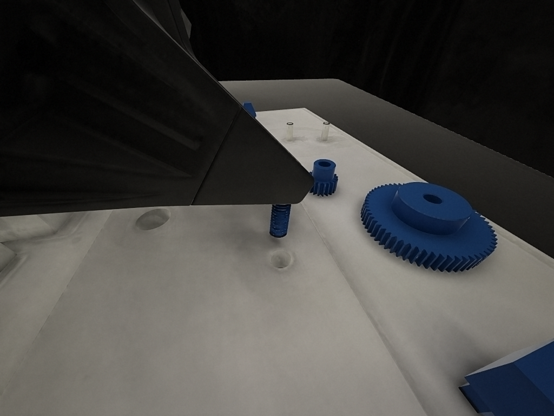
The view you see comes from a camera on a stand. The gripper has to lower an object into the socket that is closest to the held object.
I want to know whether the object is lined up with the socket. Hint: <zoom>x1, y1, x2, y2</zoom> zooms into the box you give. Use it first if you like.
<zoom>230, 180, 330, 280</zoom>
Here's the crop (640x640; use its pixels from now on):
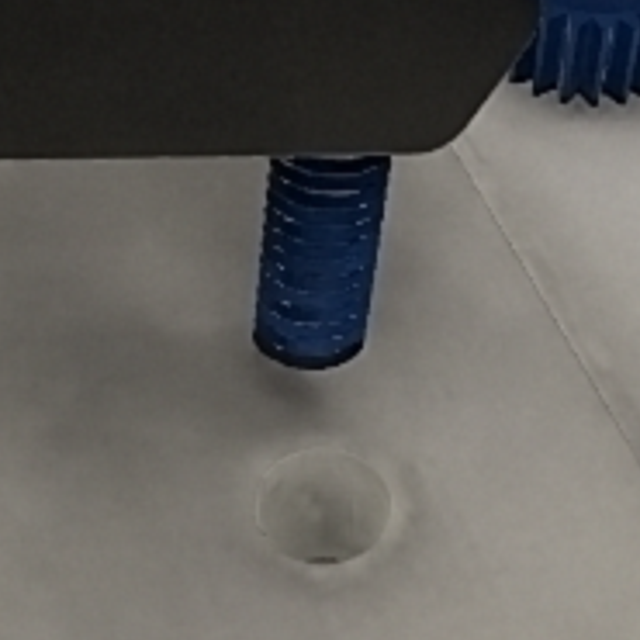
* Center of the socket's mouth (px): (322, 502)
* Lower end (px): (308, 336)
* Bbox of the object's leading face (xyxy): [252, 303, 364, 372]
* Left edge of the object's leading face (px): (252, 332)
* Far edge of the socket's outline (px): (321, 448)
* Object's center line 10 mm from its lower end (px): (323, 215)
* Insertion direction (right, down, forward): [0.01, 0.76, 0.64]
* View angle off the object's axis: 53.1 deg
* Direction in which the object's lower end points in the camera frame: [-0.09, 0.86, 0.49]
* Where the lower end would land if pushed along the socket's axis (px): (309, 390)
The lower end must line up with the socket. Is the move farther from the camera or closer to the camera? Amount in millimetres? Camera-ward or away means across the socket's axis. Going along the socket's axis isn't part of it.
10 mm closer
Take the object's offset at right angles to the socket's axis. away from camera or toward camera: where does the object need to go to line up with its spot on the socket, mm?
toward camera, 10 mm
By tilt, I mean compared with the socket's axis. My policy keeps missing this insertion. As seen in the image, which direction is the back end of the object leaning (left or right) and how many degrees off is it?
Right, 6.2 degrees
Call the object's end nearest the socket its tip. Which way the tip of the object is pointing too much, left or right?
It points too much to the left.
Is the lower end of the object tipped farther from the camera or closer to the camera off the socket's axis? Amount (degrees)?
10.4 deg closer
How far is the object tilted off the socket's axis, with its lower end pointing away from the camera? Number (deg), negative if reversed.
-10.4
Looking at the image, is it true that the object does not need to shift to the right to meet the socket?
No
